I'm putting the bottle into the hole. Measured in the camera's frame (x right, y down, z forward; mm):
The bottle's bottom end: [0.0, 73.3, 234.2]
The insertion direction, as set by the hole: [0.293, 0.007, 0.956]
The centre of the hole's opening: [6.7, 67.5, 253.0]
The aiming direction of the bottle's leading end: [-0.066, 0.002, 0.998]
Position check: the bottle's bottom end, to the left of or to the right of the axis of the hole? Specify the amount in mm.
0.9 mm left
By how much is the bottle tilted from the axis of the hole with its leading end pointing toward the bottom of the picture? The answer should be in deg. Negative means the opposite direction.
0
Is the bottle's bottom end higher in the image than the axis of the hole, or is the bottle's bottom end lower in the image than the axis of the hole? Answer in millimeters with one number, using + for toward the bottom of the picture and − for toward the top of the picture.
5.9
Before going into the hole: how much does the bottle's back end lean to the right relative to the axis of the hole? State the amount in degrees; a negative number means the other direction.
21
